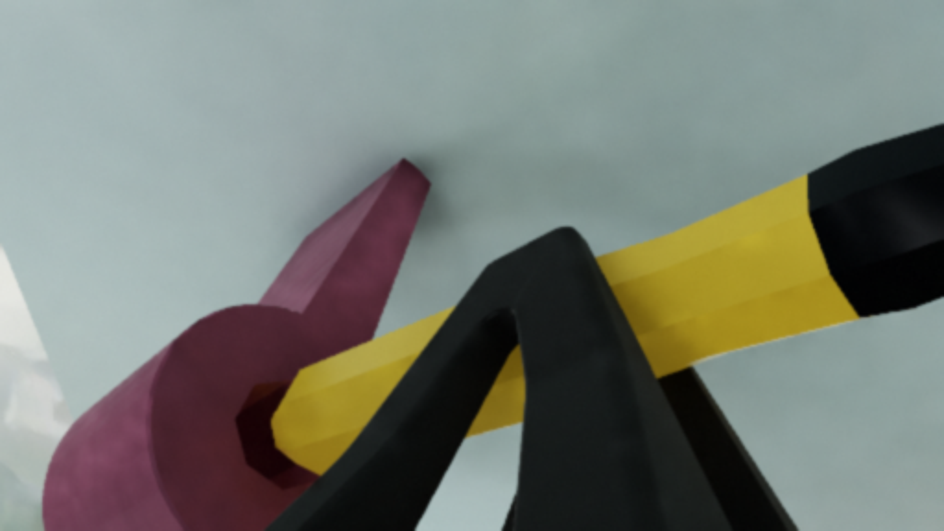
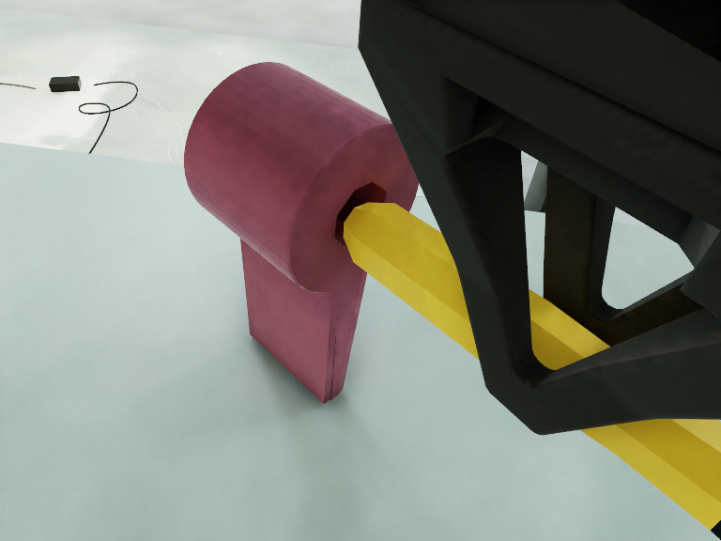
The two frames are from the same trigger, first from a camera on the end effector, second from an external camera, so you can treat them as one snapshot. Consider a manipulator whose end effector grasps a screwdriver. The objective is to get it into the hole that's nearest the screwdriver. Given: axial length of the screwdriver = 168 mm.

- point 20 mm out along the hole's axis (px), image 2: (418, 253)
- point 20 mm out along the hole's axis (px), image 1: (354, 394)

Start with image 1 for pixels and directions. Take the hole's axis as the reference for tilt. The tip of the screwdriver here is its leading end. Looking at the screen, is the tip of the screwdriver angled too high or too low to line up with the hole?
Too high
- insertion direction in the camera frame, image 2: [-0.71, -0.53, 0.46]

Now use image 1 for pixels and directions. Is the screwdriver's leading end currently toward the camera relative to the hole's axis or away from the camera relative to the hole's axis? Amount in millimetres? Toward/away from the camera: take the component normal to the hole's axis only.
1.8 mm away

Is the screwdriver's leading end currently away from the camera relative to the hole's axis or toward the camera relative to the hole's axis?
away
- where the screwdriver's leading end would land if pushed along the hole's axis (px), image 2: (357, 220)
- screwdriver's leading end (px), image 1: (299, 429)
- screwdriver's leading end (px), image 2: (359, 222)
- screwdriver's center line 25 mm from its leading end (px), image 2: (427, 270)
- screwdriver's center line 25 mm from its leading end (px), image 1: (392, 397)
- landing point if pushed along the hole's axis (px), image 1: (296, 430)
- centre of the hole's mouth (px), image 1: (287, 432)
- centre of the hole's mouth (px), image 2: (361, 215)
